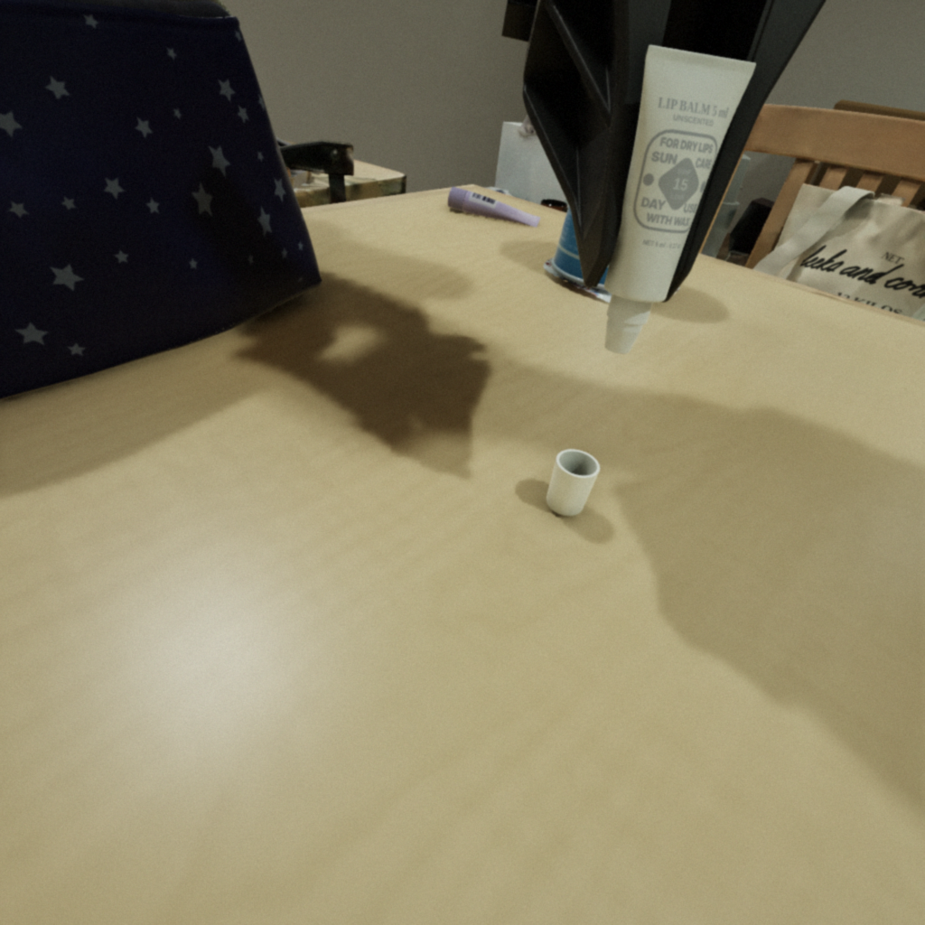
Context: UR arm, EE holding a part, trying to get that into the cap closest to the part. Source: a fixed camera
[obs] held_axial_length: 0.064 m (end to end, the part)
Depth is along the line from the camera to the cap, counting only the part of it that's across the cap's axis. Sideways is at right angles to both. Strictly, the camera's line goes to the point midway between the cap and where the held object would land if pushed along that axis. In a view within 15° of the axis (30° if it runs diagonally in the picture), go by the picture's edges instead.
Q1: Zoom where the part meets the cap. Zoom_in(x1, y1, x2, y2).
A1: zoom_in(460, 150, 830, 520)
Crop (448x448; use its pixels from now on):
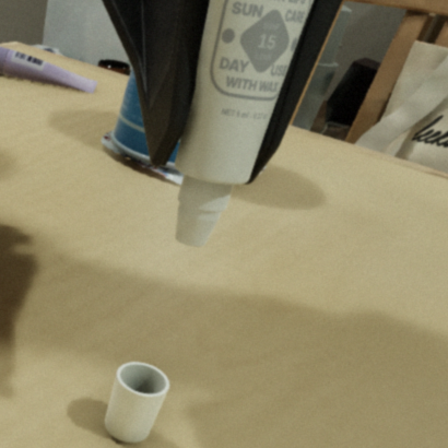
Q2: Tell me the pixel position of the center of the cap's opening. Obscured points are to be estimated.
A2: x=143, y=378
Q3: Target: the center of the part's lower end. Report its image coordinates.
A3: x=189, y=242
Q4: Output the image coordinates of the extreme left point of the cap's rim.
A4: x=120, y=371
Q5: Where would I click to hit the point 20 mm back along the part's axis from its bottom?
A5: x=216, y=151
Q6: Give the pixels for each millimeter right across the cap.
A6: 3.6
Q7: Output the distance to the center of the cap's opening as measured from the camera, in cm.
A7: 17.8 cm
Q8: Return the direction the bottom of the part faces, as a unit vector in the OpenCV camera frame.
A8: [-0.12, 0.82, 0.55]
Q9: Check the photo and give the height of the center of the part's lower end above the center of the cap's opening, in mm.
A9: 45.5
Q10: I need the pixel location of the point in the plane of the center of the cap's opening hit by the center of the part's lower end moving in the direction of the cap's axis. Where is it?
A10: x=139, y=393
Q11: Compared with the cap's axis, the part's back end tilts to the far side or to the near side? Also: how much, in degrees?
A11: 5° to the far side
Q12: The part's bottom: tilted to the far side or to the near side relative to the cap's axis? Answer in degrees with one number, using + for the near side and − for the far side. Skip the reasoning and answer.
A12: +5
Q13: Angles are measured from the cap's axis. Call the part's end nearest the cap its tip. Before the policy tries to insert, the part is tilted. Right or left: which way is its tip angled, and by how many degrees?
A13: Right, 2 degrees
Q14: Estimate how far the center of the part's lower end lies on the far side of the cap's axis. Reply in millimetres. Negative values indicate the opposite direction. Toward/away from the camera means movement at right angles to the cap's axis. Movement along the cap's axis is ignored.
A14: -7.0
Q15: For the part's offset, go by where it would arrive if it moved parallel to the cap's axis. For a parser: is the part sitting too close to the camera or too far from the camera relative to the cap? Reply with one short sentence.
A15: It is too close to the camera.
